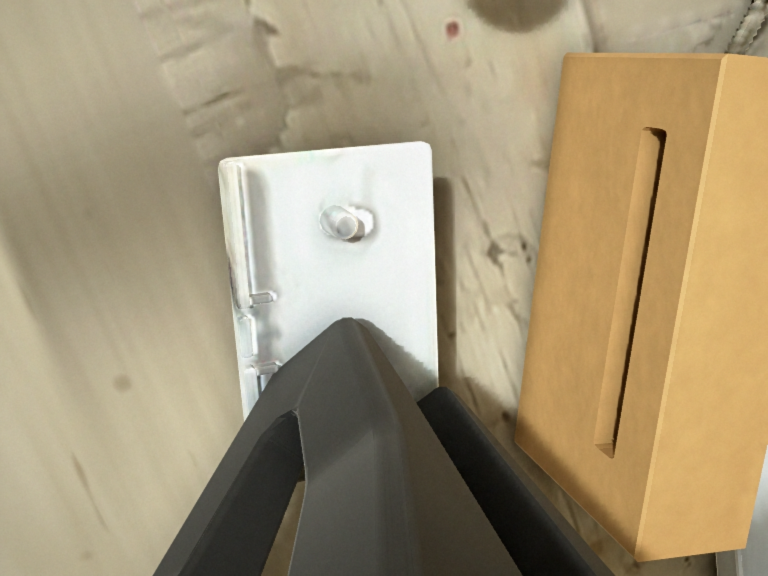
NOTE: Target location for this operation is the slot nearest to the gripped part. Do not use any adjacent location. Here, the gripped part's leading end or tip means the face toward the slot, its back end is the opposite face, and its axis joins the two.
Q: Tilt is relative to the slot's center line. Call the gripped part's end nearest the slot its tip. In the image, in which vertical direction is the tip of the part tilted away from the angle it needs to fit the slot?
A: Up
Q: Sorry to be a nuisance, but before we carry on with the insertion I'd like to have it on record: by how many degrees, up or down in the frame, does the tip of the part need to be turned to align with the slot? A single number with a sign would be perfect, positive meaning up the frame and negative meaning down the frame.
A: -8°
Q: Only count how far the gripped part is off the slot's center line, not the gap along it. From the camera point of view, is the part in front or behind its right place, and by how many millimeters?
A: Behind, 4.2 mm
